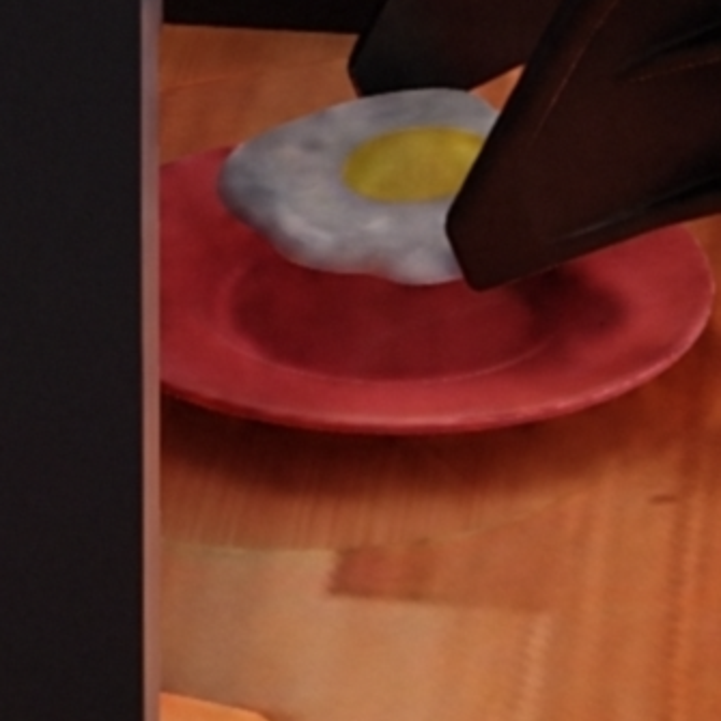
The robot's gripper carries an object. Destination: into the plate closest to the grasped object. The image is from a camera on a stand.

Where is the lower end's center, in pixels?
[422, 204]

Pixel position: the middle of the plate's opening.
[383, 266]

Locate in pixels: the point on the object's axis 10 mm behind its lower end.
[418, 141]

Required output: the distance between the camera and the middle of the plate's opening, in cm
68.9 cm

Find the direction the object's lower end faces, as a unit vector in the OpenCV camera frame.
[0.09, 0.89, 0.45]

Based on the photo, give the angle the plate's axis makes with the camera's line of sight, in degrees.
64

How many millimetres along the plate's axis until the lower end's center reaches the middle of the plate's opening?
10.5 mm

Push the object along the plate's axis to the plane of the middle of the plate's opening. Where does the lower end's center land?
[420, 269]

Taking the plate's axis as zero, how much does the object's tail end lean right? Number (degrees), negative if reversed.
-4

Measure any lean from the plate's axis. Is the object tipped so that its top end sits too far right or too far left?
left

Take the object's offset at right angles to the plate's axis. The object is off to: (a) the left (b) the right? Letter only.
b

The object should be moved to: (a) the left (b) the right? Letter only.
a

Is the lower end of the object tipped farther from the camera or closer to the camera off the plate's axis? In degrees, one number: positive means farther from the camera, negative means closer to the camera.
1

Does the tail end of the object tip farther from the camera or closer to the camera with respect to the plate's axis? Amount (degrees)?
1° closer

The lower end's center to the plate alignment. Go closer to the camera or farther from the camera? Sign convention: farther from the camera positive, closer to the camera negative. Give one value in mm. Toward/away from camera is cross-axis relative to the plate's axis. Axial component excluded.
0.7

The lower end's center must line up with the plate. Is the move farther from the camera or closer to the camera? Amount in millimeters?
0.7 mm farther
